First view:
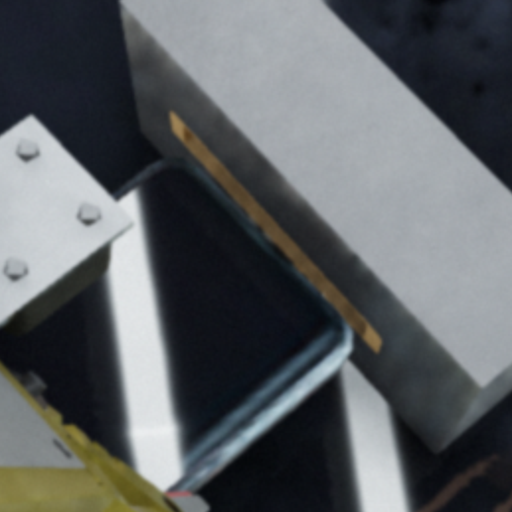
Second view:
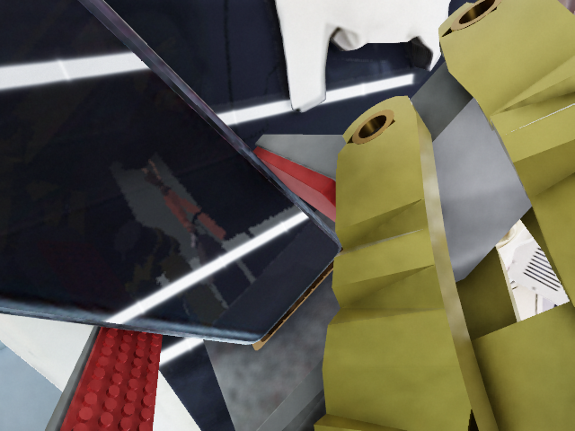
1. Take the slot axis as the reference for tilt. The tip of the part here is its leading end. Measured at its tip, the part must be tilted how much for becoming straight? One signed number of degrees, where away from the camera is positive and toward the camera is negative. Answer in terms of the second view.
-7°

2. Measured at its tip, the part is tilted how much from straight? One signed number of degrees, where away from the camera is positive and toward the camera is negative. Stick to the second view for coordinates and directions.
+7°

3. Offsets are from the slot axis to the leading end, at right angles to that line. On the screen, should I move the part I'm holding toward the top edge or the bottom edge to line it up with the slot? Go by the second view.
top

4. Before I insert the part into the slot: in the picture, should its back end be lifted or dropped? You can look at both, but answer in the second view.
Lifted

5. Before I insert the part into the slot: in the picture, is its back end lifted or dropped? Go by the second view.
Dropped
